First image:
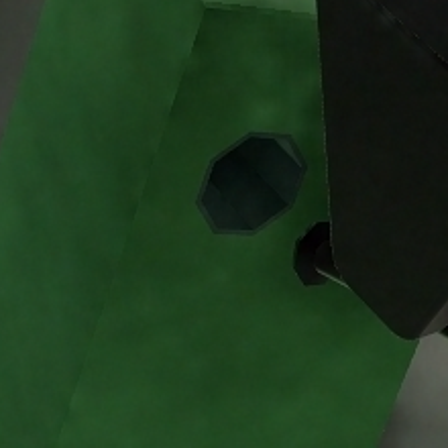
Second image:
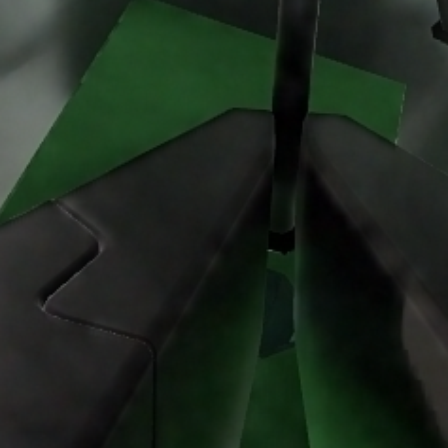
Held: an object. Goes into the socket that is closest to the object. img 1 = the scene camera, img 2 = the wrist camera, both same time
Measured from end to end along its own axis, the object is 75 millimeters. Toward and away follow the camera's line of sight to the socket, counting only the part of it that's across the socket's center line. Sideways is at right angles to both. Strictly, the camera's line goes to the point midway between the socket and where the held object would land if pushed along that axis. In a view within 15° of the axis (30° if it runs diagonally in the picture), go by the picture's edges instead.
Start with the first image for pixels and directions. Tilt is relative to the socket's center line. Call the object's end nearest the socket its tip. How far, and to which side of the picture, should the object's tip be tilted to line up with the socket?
15° to the right
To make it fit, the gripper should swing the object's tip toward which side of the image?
Right
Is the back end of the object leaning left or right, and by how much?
Right, 15°
